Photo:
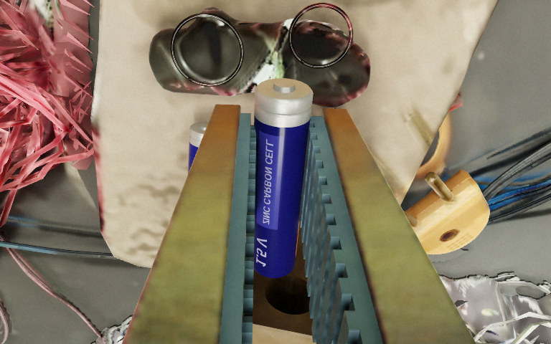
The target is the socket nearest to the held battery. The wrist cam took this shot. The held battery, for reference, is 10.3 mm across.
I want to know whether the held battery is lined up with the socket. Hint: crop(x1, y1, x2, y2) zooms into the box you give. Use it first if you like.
crop(130, 54, 420, 344)
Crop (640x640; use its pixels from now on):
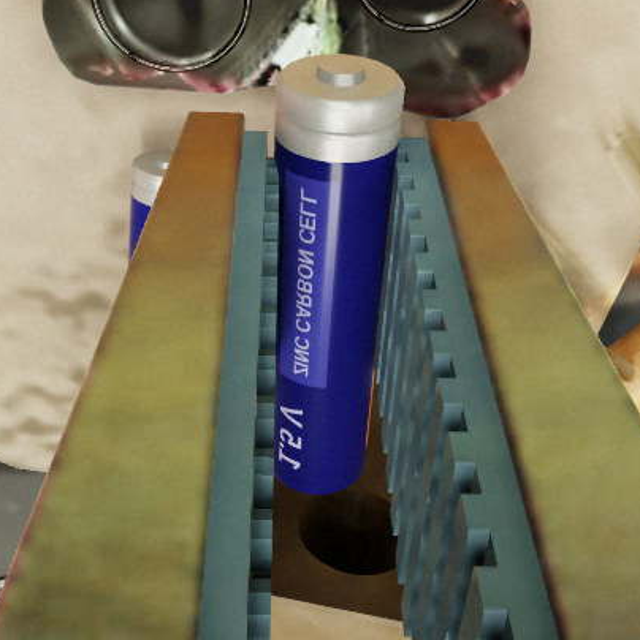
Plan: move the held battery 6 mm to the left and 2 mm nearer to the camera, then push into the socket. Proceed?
Not yet. That move goes the wrong way. Swing the held battery's rear end 4 degrees to the right and 7 degrees further from the camera, pivoting on its leading end. Shift the held battery 6 mm to the right and 2 mm nearer to the camera. Then guide it straight in.
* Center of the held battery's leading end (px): (316, 460)
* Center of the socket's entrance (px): (355, 529)
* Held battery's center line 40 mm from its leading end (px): (338, 116)
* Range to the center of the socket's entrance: 10.3 cm
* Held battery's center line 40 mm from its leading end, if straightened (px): (382, 101)
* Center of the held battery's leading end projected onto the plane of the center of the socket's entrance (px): (307, 509)
